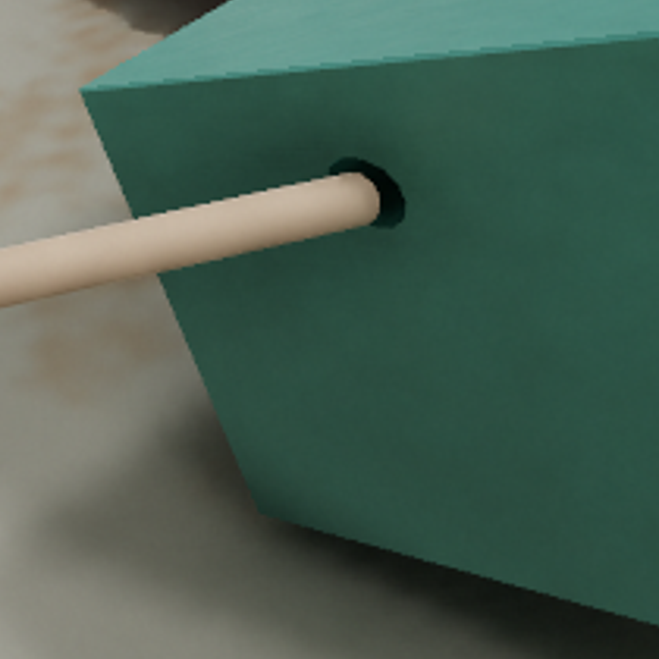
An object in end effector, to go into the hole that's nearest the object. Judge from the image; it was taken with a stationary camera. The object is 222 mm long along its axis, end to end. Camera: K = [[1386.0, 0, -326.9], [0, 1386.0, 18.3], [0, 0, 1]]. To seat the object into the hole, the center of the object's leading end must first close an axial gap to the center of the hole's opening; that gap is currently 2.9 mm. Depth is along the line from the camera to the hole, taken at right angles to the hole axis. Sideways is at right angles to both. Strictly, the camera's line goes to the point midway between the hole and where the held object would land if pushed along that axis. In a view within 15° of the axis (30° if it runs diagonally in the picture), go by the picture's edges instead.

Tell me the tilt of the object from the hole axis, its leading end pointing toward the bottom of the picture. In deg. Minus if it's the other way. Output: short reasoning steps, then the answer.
Leading end at (364, 197)
20 mm back along its center line: (148, 248)
If it were straight, that would be at (192, 318)
The difference has a component of 83.3 px toward the top of the picture
At about 14.31 px/mm, that's 83.3 / 14.31 = 5.8 mm
Its back end leans asin(5.8 / 20) = 17° that way, so its leading end points toward the bottom of the picture
Answer: 17

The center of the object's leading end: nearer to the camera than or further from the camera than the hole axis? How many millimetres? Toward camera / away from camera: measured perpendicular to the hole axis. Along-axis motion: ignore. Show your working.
Leading end at (364, 197), hole at (365, 192)
Gap along the axis ≈ 2.9 mm
Pushed straight in, it lands at (387, 180)
Its miss has a component of 24.4 px nearer to the camera
Scale that way ≈ 8.85 px/mm
Offset = 24.4 / 8.85 = 2.8 mm
Answer: 2.8 mm nearer

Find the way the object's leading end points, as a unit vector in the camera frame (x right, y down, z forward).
[0.95, -0.16, 0.27]

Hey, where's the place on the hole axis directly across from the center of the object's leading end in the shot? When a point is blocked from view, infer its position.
(343, 208)
